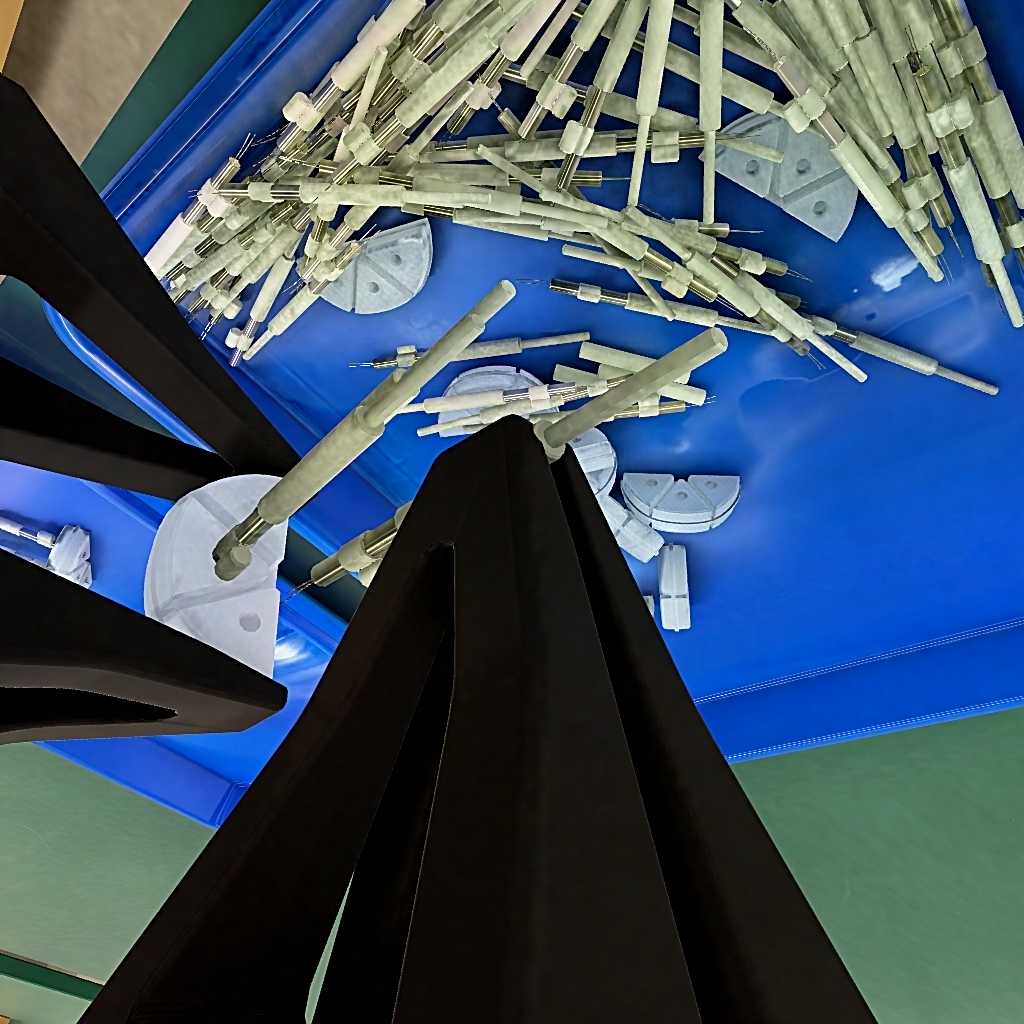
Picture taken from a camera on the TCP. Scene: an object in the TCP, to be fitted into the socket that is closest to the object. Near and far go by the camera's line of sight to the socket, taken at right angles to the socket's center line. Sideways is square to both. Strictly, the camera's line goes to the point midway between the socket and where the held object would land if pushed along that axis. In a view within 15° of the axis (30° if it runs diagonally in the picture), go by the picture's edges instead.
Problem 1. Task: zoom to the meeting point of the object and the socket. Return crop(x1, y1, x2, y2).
crop(180, 470, 380, 670)
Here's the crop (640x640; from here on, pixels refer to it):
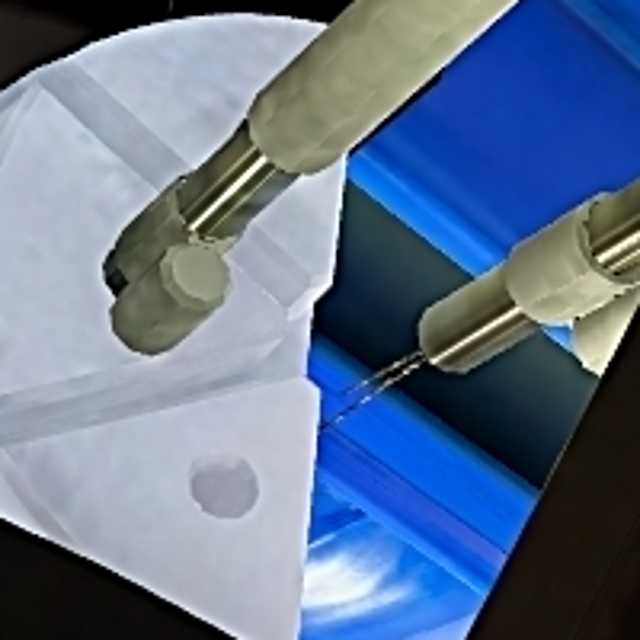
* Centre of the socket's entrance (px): (220, 486)
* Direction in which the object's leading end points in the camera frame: [-0.67, 0.36, 0.65]
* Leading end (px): (332, 411)
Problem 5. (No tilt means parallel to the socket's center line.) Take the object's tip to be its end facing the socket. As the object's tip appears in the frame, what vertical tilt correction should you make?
Tip tilted down
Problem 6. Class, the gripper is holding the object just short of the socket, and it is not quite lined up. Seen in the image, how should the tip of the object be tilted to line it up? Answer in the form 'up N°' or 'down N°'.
down 4°
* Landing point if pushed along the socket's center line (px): (261, 465)
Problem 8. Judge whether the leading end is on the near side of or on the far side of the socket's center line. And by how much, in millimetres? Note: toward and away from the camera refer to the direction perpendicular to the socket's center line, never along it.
Far side, 2.5 mm
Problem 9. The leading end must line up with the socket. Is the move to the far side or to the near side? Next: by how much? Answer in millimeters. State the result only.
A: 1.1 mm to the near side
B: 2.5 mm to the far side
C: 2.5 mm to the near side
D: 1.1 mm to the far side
C
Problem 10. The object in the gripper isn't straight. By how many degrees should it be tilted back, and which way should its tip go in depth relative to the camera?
5°, tip toward the camera
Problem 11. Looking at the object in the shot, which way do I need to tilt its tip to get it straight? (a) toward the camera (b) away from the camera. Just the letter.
a
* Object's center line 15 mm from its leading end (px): (491, 317)
